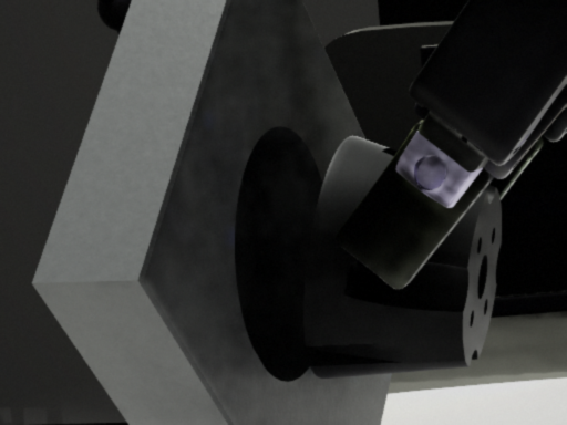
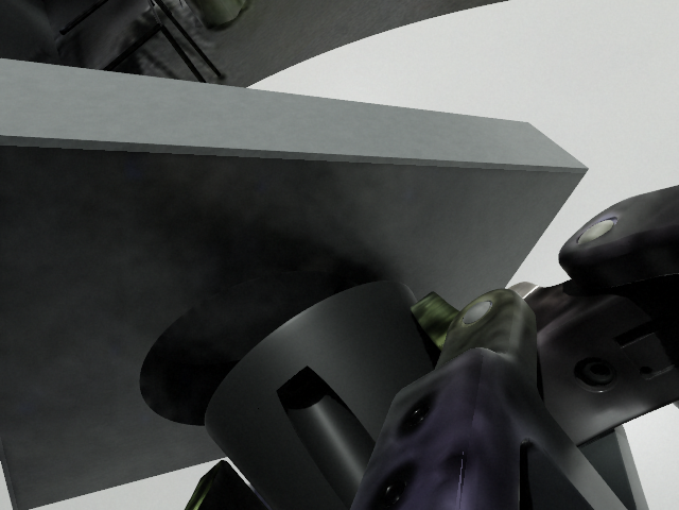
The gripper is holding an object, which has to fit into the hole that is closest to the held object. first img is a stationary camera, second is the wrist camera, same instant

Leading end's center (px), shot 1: (338, 257)
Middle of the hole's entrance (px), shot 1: (286, 253)
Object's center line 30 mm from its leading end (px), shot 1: (452, 272)
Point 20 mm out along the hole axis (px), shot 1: (360, 251)
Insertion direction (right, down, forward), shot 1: [-0.92, 0.04, 0.38]
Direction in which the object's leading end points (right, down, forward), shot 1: [-0.96, -0.13, 0.27]
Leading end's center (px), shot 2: (318, 365)
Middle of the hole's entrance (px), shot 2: (266, 356)
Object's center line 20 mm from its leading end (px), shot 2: (361, 430)
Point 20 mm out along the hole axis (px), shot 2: (291, 421)
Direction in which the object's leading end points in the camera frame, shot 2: [-0.55, -0.68, 0.49]
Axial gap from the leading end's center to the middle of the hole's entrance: 9.6 mm
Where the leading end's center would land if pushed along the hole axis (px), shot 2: (305, 337)
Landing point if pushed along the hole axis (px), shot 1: (304, 258)
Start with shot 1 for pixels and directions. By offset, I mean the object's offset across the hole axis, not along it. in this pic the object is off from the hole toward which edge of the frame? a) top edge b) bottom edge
b
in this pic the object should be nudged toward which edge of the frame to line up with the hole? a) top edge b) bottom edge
a
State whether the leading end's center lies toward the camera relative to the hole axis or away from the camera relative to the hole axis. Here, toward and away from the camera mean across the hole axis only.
Away
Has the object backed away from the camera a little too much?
Yes
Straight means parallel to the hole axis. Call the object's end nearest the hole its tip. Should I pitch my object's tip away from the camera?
Yes.
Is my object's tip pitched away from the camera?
No.
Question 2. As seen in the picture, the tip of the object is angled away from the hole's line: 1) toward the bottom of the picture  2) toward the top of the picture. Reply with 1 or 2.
2
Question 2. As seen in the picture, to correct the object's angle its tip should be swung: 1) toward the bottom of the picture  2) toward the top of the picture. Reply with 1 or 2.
1
